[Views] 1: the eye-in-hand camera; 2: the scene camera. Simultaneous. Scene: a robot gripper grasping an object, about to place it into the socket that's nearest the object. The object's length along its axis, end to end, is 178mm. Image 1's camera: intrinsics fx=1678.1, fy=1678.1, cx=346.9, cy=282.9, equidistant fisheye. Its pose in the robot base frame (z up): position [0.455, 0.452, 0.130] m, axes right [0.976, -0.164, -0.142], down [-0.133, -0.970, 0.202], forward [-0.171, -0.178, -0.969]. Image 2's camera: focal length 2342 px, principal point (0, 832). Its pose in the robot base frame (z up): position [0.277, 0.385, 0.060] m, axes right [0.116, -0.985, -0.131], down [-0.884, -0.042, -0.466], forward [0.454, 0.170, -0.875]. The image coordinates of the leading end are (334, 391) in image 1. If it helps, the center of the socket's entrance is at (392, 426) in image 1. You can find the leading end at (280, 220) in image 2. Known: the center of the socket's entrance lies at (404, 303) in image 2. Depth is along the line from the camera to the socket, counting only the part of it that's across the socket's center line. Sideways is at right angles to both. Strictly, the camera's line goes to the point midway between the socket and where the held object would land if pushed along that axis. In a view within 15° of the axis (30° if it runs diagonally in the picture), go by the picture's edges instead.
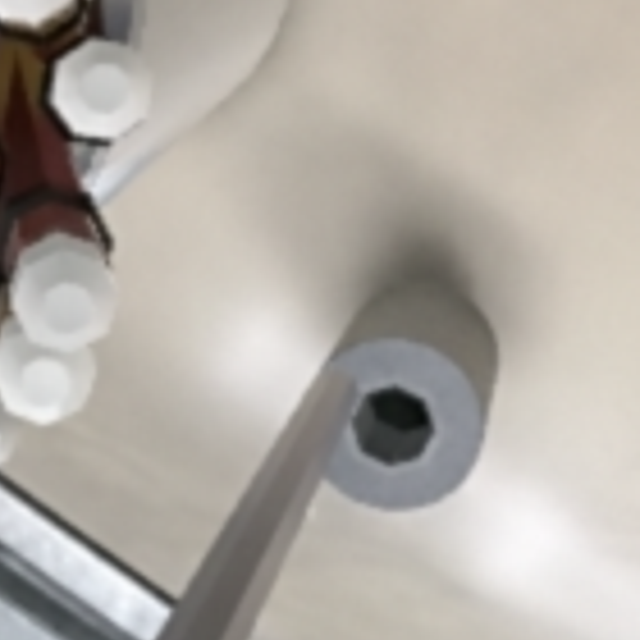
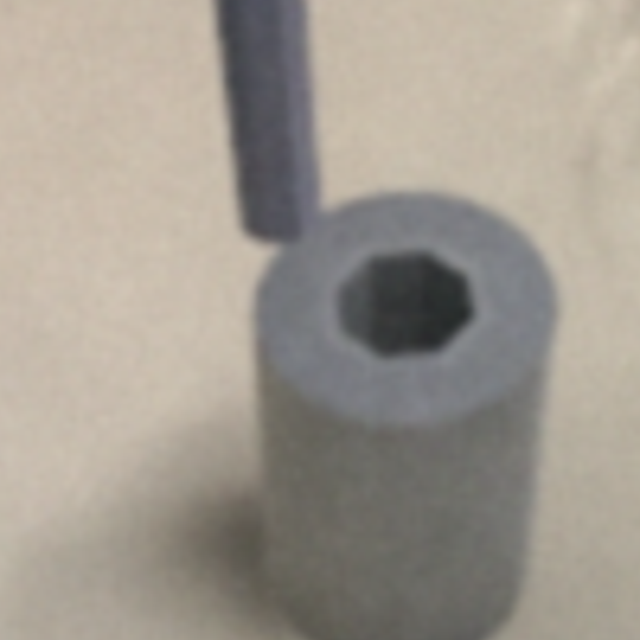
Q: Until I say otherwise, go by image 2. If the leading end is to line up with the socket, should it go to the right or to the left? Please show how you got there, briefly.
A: Leading end at (280, 220), socket at (404, 303)
Gap along the axis ≈ 15.8 mm
Pushed straight in, it lands at (285, 343)
Its miss has a component of 118.8 px to the left
Scale that way ≈ 11.39 px/mm
Offset = 118.8 / 11.39 = 10.4 mm
Final answer: right
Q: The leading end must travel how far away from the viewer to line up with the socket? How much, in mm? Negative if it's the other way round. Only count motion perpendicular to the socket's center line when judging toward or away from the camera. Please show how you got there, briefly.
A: Image 2: leading end at (280, 220), socket at (404, 303)
Image 1: leading end at (334, 391), socket at (392, 426)
Let g be the gap along the axis, d the offset away from image 2's camera, and s the offset to the right in image 2
s ≈ -10.4 mm
In image 2 it looks 6.8 mm out along the axis: 0.65 g + 0.76 d + 0.03 s = 6.8
In image 1 it looks -1.3 mm out along the axis: 0.31 g - 0.52 d + 0.79 s = -1.3
Solving: g = 15.6 mm, d = -4.0 mm
Final answer: 4.0
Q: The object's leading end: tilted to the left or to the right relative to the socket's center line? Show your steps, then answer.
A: Leading end at (280, 220)
20 mm back along its center line: (262, 27)
If it were straight, that would be at (273, 35)
The difference has a component of 11.9 px to the left
At about 13.35 px/mm, that's 11.9 / 13.35 = 0.9 mm
Its back end leans asin(0.9 / 20) = 3° that way, so its leading end points to the right
Final answer: right
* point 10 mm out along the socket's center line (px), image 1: (384, 446)
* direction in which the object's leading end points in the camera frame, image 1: [0.11, -0.15, 0.98]
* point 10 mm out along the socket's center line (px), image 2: (406, 225)
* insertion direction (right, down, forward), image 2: [0.13, 0.47, 0.87]
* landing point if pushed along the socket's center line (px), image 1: (350, 363)
